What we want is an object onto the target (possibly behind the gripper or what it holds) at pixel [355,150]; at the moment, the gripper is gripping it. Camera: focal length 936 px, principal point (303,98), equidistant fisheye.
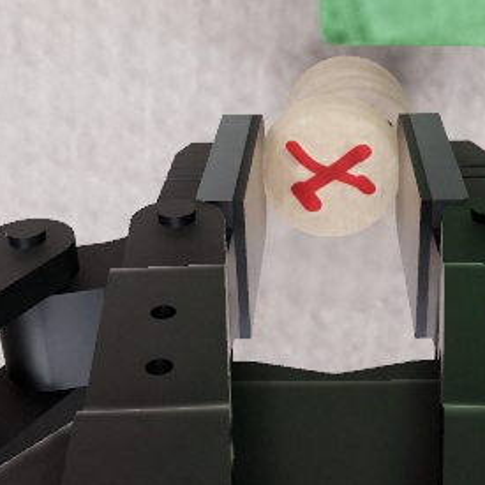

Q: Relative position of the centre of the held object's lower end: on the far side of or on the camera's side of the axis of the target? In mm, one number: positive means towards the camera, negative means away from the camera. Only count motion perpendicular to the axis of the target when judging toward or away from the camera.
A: 1.9
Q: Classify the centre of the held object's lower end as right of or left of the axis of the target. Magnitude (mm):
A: Left, 4.5 mm
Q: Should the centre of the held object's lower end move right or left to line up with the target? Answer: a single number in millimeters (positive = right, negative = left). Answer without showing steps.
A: 4.5
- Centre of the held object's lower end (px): (330,154)
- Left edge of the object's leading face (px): (264,157)
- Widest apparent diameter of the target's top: 126 px
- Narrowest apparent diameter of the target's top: 115 px
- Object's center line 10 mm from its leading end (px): (331,177)
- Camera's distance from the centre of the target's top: 17.3 cm
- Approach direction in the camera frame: [0.02, -0.34, 0.94]
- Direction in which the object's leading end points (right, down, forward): [0.02, -0.33, 0.94]
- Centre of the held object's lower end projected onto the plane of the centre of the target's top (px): (330,141)
